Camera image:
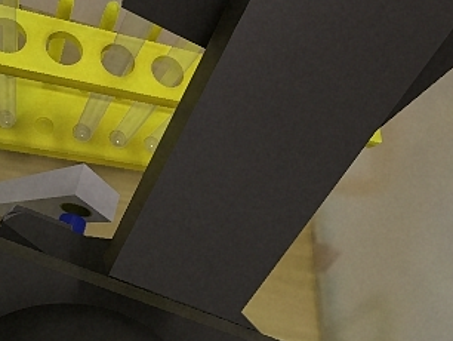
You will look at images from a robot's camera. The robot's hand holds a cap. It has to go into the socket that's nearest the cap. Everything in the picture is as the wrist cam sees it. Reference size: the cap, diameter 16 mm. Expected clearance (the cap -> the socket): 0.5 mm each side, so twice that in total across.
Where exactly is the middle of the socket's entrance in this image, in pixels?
[76, 210]
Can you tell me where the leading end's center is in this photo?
[73, 219]
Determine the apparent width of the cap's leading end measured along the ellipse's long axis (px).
28
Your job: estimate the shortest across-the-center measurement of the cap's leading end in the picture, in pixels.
10
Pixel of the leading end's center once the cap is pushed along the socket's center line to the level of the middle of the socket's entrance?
[75, 212]
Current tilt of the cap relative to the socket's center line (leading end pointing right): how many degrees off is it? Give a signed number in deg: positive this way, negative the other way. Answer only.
0
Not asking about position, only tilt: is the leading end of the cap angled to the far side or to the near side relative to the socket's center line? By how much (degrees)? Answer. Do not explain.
3° to the far side
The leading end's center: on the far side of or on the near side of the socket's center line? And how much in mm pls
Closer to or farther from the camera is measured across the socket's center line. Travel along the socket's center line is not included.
Unclear from this view: probably between 3.0 mm to the near side and 8.0 mm to the far side. A closer look or another angle would help.
